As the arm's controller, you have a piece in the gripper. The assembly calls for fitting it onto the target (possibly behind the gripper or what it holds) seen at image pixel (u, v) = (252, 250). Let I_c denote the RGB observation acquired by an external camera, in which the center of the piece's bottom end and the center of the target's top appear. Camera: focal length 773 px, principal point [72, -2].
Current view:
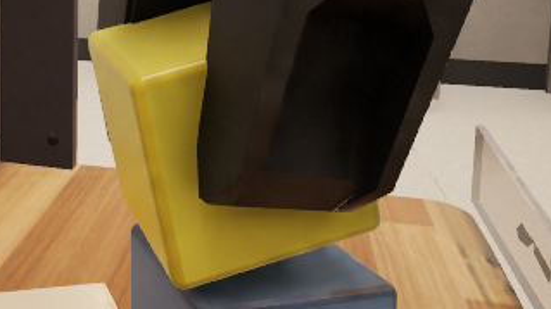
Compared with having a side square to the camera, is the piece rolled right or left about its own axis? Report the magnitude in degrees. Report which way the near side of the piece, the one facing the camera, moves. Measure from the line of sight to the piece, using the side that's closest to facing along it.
17° right
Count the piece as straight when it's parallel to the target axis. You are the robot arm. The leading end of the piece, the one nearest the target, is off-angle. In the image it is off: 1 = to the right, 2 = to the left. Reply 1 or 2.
1
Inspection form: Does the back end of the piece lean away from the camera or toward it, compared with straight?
The back end leans 8° toward the camera.
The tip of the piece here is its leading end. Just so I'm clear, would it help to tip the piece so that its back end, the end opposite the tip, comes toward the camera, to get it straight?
No
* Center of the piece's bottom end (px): [240, 215]
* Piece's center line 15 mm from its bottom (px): [223, 121]
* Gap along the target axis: 5.6 mm
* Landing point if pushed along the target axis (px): [239, 251]
